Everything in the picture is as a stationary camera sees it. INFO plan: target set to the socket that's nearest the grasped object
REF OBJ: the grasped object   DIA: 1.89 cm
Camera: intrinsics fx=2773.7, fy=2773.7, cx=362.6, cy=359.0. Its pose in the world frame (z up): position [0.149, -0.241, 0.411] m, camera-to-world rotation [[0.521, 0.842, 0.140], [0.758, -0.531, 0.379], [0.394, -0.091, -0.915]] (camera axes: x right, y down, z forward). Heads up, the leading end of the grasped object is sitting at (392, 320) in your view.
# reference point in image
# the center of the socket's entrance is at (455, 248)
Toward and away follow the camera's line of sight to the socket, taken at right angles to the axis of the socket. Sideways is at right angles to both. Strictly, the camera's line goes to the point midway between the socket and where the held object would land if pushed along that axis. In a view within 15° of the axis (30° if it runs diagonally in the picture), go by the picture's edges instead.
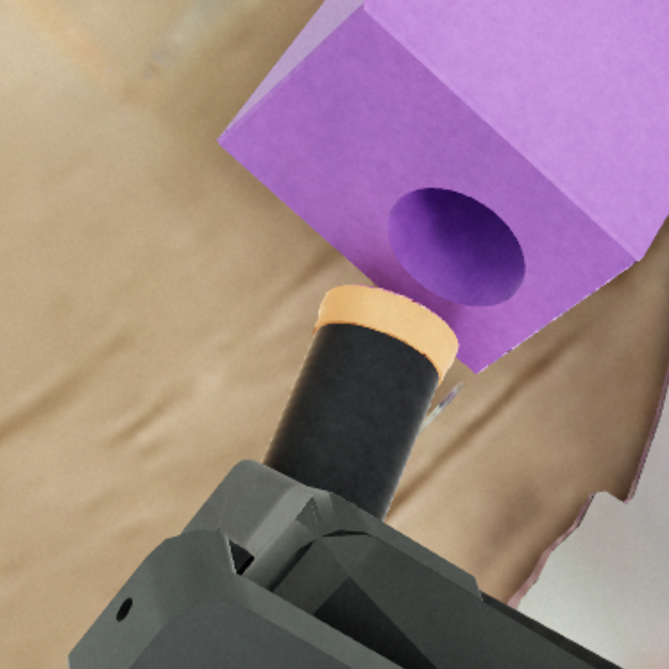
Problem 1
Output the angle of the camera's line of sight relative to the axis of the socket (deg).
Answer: 48°

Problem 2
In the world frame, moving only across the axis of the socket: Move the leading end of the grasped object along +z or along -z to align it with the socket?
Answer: +z

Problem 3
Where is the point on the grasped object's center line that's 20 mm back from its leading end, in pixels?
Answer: (338, 451)

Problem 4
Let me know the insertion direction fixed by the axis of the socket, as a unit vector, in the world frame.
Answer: [-0.23, 0.91, -0.35]

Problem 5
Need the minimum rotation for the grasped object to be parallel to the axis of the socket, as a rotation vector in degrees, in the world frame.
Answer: [-11, -8, -14]

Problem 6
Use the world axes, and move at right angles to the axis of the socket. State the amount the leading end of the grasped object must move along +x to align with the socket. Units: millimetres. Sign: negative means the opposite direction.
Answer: -3

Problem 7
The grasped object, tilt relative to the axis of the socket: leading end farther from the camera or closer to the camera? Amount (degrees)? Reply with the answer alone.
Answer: closer, 17°

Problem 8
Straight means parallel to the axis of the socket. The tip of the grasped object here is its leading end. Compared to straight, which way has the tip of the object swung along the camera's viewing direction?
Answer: Toward the camera

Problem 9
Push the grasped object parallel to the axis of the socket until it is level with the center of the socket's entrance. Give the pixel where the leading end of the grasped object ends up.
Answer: (410, 293)

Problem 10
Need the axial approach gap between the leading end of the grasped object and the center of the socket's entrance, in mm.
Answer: 6 mm

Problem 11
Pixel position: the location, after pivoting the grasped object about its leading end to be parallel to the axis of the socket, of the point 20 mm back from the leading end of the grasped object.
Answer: (326, 419)

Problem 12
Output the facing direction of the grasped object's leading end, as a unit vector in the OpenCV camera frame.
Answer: [0.35, -0.86, 0.37]

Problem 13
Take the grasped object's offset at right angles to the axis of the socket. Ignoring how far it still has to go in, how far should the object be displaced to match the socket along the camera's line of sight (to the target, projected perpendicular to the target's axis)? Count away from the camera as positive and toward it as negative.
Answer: -12 mm

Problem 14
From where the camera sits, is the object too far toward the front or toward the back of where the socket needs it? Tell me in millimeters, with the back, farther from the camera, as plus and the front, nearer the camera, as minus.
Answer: +12 mm

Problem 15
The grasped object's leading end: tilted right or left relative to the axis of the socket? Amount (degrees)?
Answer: left, 10°

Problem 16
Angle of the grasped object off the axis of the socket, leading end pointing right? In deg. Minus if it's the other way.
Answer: -10
